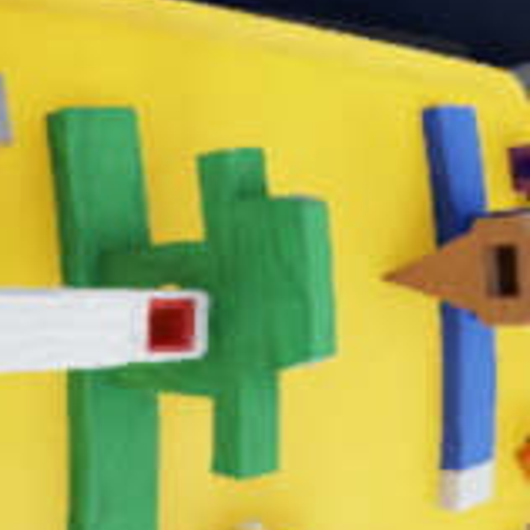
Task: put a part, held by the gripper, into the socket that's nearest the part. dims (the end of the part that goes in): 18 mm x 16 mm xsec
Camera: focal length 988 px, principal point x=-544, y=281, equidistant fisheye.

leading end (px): x=191, y=322
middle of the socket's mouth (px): x=500, y=271
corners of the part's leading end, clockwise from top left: x=175, y=292, x=210, y=294, x=207, y=353, x=173, y=348
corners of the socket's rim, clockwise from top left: x=482, y=246, x=515, y=243, x=518, y=297, x=486, y=298
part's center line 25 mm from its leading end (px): x=134, y=323
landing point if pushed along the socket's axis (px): x=496, y=272
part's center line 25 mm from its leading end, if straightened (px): x=124, y=331

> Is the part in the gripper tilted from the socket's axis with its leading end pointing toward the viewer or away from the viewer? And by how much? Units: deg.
10° away

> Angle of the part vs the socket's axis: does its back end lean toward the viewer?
yes

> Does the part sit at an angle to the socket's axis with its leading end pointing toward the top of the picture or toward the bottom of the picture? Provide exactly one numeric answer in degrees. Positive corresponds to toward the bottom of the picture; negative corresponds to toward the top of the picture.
+4

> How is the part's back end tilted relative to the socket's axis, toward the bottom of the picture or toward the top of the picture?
up
